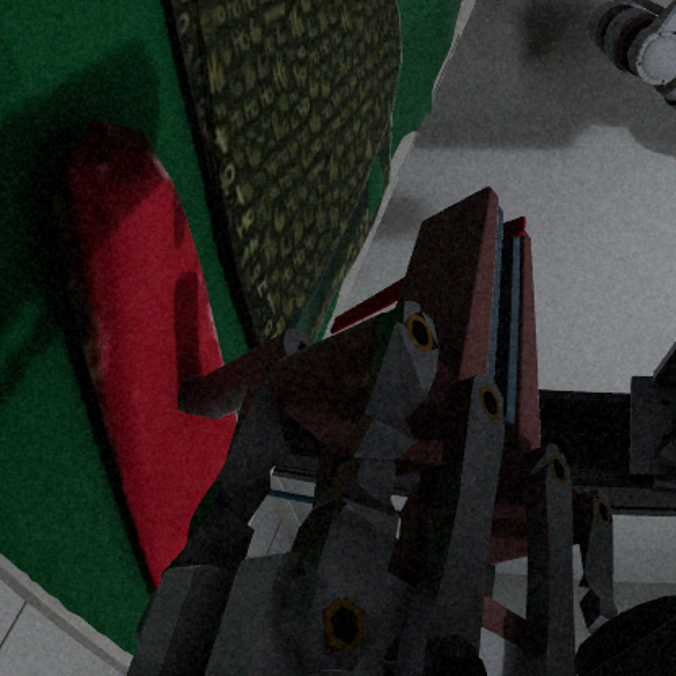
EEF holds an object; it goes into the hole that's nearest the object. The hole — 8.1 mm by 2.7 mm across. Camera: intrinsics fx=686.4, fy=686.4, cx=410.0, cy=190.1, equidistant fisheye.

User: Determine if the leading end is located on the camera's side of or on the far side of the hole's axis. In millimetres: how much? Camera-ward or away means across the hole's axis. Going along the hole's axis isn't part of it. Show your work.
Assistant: Leading end at (332, 326), hole at (301, 350)
Gap along the axis ≈ 16.1 mm
Pushed straight in, it lands at (291, 349)
Its miss has a component of 7.8 px towards the camera
Scale that way ≈ 1.97 px/mm
Offset = 7.8 / 1.97 = 4.0 mm
=> Camera's side, 4.0 mm

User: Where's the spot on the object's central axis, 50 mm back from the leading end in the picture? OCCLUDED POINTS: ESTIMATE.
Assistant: (482, 241)

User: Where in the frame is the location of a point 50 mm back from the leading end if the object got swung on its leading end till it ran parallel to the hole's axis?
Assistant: (482, 242)

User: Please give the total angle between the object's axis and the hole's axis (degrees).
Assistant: 0°
